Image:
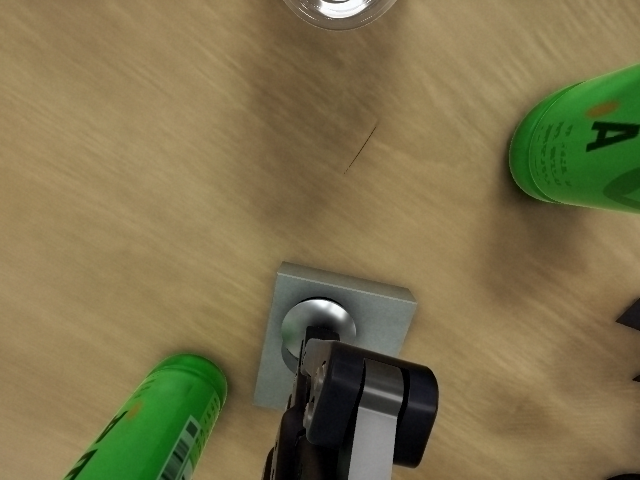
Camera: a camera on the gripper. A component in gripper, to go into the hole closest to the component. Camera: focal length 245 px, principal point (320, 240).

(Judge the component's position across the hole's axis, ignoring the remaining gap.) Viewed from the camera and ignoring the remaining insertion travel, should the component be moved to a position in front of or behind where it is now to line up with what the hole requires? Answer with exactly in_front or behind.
behind
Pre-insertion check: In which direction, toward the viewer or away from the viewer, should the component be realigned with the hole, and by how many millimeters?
Away from the viewer, 24 mm
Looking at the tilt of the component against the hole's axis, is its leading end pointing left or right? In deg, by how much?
1 degree left
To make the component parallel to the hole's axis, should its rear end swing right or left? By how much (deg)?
1 degree left
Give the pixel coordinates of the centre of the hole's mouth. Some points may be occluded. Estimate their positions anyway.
(317, 352)
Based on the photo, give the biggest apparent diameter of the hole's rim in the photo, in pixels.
73
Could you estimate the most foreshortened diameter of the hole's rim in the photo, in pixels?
60
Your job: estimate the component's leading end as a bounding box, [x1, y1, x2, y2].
[286, 296, 351, 352]
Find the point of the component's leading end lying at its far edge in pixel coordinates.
(317, 352)
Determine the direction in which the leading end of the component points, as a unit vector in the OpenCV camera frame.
[0.02, -0.27, 0.96]
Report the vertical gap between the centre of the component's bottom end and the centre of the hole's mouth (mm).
1
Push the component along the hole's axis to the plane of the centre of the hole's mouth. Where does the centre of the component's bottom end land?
(318, 324)
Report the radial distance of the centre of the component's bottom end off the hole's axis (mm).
24
